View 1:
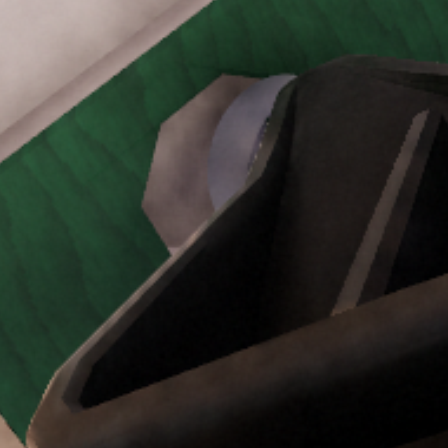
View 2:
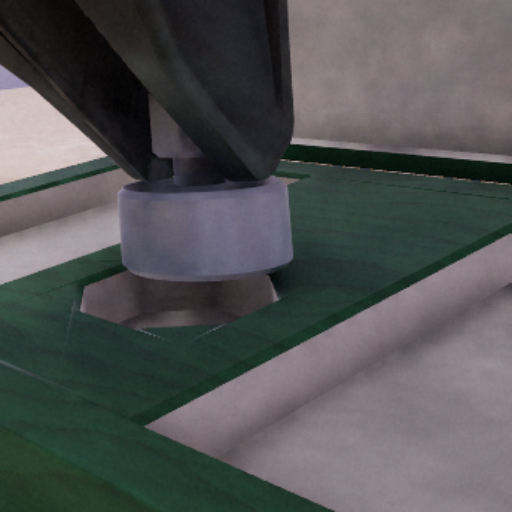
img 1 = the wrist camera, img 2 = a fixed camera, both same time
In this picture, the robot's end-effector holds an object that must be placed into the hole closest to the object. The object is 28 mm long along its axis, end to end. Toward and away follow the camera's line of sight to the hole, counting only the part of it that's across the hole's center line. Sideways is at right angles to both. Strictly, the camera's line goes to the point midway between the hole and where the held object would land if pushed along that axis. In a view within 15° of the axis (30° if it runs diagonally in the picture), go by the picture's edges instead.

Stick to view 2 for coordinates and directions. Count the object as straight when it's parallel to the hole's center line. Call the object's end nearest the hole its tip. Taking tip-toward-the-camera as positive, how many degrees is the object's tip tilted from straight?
7 degrees
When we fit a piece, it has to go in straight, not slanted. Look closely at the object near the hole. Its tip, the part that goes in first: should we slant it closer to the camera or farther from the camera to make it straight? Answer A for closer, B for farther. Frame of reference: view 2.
B
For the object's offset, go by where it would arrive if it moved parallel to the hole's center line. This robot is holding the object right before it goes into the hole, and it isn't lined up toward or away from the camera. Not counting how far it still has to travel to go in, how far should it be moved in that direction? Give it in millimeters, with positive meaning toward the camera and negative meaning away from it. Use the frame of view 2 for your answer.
+3.3 mm
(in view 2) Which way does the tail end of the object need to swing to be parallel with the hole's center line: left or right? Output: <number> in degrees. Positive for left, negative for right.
1
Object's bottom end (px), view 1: x=276, y=158
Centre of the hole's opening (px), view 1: x=237, y=172
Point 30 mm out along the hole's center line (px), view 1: x=351, y=239
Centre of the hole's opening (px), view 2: x=176, y=287
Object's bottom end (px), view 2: x=207, y=264
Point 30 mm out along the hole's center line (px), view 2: x=157, y=92
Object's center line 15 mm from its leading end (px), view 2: x=199, y=167
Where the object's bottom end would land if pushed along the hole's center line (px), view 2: x=208, y=278
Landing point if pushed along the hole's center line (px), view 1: x=268, y=154
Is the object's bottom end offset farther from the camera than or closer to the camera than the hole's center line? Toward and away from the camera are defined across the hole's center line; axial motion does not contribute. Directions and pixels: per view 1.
Farther
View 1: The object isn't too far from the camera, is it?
Yes, it is.
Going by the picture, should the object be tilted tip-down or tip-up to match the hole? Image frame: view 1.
tip-up
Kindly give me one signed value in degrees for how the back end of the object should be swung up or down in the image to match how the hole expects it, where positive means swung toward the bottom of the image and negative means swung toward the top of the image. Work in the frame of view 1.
+7°
